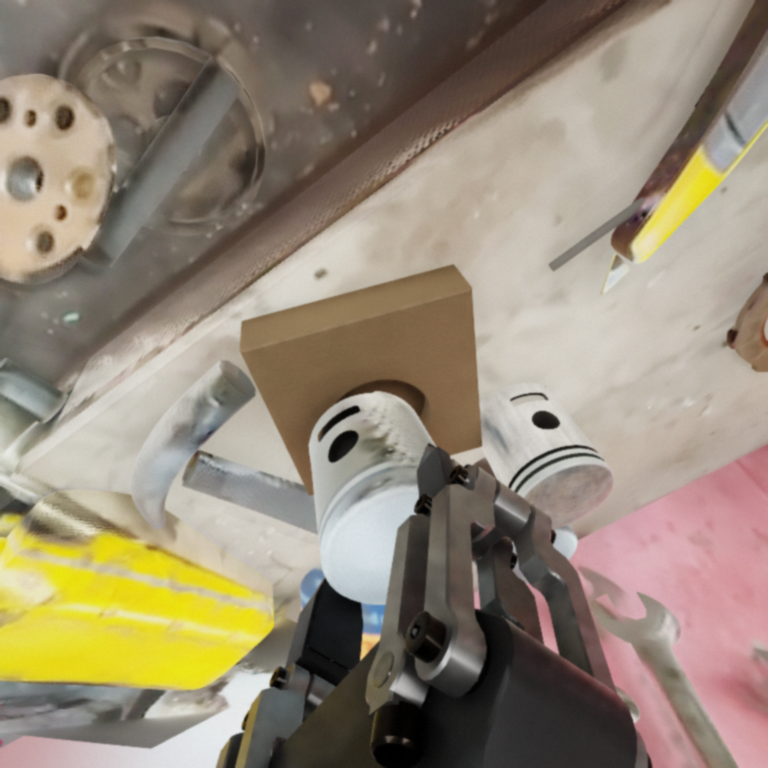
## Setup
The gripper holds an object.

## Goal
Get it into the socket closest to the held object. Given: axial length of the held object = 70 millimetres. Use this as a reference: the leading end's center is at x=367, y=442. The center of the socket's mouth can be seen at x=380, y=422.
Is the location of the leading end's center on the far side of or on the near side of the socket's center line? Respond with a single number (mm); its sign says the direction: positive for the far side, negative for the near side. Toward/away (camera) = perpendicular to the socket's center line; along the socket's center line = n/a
-10.9
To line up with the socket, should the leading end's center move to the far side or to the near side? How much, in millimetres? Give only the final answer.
far side, 10.9 mm
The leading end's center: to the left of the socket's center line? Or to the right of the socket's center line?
left
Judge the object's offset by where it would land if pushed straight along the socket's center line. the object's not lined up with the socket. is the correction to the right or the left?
to the right
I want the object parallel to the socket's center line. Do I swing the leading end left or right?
right
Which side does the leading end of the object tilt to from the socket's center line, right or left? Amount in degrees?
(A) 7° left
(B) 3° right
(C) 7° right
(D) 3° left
D
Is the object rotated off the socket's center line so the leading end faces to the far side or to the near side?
far side
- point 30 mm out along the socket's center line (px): x=392, y=464
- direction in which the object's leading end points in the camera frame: [-0.21, -0.44, 0.87]
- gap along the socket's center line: 22.1 mm
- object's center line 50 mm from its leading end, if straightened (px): x=389, y=531
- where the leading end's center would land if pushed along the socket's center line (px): x=360, y=412
